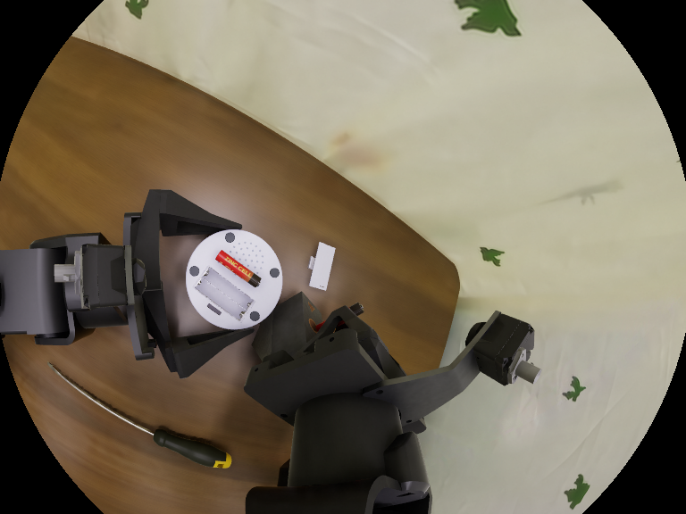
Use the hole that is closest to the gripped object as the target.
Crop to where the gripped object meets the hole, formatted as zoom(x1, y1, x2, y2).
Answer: zoom(260, 280, 360, 380)
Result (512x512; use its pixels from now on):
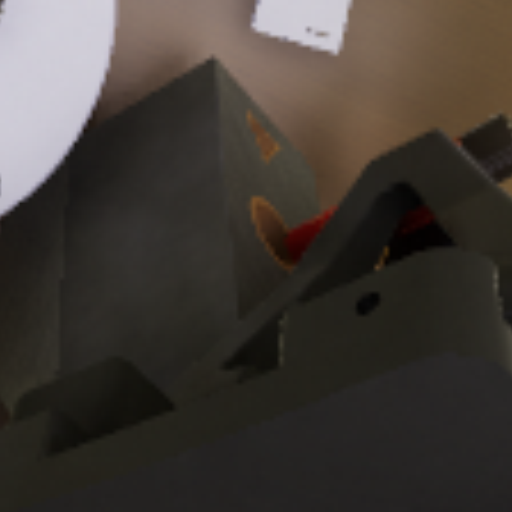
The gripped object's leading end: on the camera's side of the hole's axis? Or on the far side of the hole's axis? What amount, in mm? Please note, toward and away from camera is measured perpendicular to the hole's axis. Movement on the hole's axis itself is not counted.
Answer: Hard to tell from this view: somewhere between 3.0 mm to the camera's side and 8.0 mm to the far side. A closer look or another angle would help.
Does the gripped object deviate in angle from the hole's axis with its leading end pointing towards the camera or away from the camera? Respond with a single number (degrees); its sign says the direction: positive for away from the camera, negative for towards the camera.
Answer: 1
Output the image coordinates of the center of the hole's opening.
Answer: (275, 234)
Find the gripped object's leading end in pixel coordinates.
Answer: (300, 258)
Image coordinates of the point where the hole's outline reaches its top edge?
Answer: (258, 202)
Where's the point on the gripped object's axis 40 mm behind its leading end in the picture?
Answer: (502, 146)
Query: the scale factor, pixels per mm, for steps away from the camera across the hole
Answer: 1.9
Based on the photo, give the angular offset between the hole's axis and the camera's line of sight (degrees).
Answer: 71°
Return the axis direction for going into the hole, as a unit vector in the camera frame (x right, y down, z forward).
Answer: [-0.85, 0.52, 0.08]
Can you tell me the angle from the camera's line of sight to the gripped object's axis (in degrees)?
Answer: 71°
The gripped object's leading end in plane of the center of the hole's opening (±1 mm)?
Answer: yes
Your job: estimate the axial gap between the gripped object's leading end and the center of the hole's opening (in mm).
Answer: 0.4 mm
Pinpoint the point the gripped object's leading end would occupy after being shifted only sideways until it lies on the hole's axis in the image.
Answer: (277, 233)
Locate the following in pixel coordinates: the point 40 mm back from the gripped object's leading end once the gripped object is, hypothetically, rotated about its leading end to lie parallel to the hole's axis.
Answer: (502, 146)
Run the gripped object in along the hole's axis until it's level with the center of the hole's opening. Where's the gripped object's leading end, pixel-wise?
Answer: (298, 259)
